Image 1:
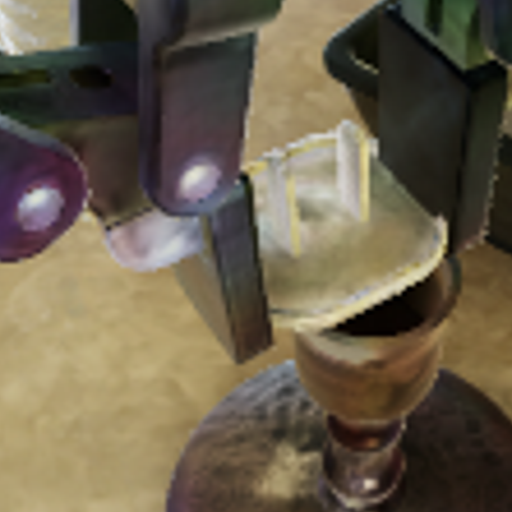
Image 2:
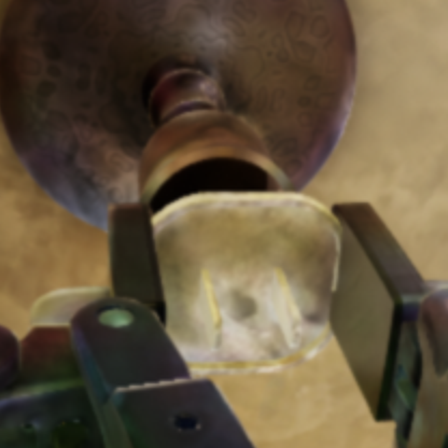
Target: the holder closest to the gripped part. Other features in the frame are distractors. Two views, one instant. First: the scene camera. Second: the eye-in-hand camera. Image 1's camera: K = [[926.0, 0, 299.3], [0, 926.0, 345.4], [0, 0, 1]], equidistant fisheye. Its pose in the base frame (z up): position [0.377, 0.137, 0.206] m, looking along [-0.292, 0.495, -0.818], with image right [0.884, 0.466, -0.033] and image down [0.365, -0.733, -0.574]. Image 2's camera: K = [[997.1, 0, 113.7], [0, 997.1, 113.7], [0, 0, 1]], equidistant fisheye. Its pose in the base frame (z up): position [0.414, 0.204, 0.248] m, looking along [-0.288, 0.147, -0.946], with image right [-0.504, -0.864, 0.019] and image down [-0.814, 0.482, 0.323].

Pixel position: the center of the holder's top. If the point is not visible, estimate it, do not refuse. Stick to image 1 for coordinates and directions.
[370, 271]

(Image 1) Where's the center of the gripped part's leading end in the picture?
[321, 231]

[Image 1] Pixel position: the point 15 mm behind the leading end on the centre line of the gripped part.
[317, 164]

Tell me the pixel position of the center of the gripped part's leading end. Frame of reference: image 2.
[239, 281]

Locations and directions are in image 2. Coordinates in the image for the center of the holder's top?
[218, 227]

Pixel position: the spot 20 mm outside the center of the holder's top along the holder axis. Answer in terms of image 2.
[233, 282]

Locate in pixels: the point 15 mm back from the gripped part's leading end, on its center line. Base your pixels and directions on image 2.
[253, 325]

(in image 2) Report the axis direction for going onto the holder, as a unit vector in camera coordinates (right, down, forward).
[-0.02, -0.32, 0.95]

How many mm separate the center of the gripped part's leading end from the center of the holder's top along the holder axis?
3.7 mm

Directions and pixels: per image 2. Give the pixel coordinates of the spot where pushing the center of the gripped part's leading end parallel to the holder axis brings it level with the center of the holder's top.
[236, 271]

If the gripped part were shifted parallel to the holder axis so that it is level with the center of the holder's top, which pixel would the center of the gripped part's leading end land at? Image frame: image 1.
[321, 246]

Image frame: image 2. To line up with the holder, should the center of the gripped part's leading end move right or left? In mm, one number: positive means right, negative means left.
-1.0

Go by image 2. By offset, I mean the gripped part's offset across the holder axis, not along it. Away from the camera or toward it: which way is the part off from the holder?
away

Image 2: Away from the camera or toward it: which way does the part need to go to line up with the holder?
toward

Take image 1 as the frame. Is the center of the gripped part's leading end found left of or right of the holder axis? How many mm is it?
left, 7.9 mm
